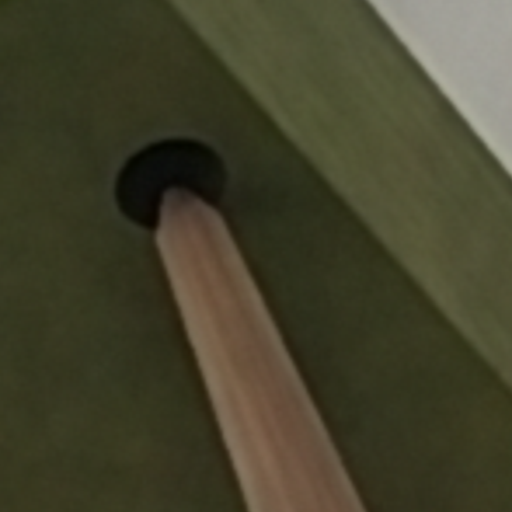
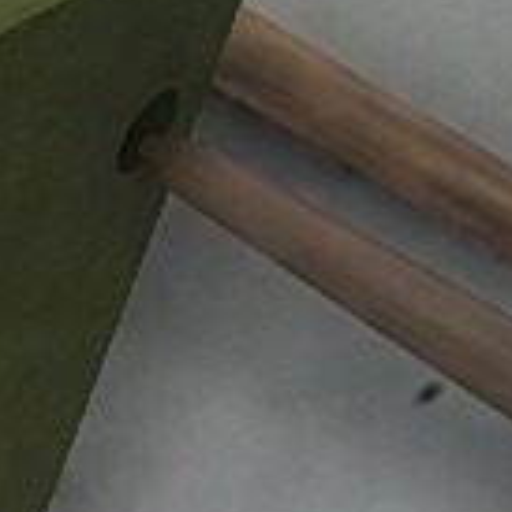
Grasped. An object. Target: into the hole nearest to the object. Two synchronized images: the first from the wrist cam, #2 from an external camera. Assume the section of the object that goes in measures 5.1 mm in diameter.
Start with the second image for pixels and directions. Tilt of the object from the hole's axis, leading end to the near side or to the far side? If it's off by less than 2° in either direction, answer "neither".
Near side
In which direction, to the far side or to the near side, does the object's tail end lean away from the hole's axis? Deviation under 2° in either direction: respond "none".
Far side
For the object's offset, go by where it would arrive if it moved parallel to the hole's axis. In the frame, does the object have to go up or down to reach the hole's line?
It has to go up in the frame.
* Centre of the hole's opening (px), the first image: (171, 184)
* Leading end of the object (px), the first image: (175, 196)
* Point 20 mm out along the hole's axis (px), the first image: (248, 438)
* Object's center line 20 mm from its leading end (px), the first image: (277, 443)
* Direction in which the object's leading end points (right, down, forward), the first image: [-0.30, -0.73, 0.61]
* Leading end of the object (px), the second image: (144, 142)
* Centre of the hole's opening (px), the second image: (147, 131)
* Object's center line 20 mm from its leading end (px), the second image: (424, 313)
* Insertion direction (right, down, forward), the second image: [-0.71, -0.54, 0.46]
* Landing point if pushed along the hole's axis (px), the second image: (142, 141)
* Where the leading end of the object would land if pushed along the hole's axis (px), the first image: (174, 194)
